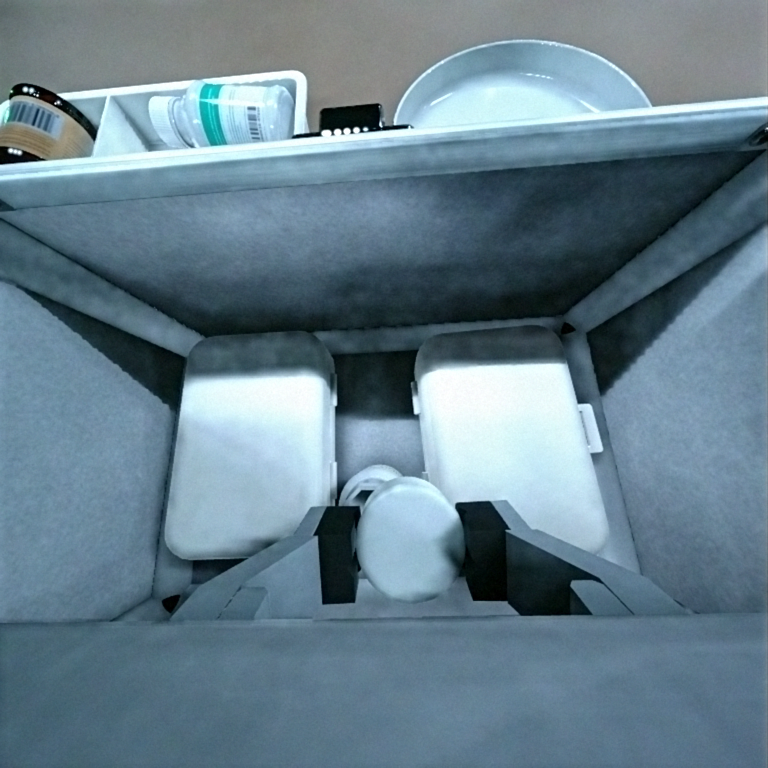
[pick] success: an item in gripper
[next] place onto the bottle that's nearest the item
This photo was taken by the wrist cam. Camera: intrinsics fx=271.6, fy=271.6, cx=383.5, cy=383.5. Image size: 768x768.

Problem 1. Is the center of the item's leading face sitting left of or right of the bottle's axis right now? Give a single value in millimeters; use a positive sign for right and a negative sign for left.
13
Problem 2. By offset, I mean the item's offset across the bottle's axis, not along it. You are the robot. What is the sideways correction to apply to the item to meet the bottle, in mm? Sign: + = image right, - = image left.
-13 mm
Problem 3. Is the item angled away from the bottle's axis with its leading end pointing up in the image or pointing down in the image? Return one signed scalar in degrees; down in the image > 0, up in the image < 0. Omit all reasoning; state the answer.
-3
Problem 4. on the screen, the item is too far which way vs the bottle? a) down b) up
b
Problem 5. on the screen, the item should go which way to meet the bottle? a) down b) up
a
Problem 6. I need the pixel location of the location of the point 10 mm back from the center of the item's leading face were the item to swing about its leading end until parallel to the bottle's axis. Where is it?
(408, 535)
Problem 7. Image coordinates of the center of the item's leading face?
(407, 525)
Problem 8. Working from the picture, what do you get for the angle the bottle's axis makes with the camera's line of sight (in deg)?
14°
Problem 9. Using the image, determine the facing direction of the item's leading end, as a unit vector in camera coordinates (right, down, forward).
[0.02, 0.19, 0.98]
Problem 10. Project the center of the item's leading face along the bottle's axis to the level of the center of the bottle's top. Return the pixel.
(405, 512)
